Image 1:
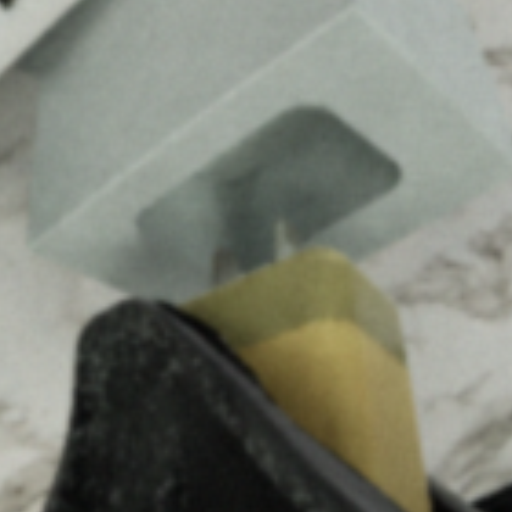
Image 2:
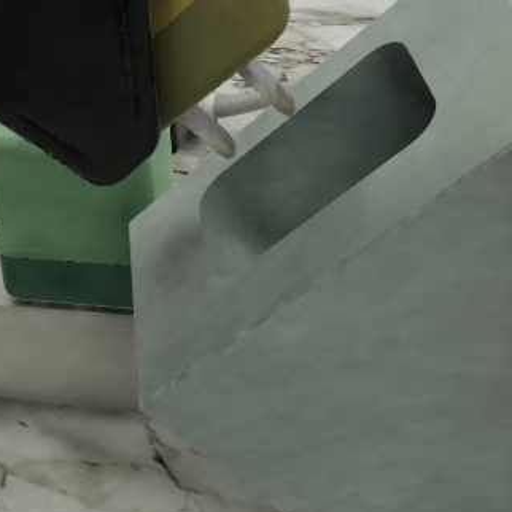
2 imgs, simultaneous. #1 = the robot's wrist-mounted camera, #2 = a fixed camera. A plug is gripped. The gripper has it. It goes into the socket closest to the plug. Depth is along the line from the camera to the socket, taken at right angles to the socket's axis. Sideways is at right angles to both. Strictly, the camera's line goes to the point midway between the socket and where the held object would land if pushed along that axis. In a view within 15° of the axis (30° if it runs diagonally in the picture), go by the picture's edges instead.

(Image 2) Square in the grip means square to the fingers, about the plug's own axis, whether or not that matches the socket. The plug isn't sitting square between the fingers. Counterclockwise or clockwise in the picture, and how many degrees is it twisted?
Clockwise, 8°
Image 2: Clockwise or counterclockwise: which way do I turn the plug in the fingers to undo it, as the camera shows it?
counterclockwise
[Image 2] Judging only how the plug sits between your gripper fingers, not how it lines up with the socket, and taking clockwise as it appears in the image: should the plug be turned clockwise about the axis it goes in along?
No
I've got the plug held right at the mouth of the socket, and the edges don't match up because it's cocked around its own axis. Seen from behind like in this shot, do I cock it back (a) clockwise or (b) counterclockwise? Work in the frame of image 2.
b
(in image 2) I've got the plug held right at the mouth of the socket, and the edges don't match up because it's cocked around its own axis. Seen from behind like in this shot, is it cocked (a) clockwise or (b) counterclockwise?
a
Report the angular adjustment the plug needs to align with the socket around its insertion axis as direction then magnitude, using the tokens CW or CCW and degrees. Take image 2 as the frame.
CCW 8
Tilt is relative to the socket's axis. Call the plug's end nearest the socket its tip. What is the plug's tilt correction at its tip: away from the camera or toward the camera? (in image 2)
The tip needs 2° away from the camera.
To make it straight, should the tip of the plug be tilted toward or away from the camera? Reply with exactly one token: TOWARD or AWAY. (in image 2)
AWAY
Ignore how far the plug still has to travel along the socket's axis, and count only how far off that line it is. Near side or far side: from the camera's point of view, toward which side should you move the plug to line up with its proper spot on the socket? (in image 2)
Near side
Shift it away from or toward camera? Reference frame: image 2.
Toward
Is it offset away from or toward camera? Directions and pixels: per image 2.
Away
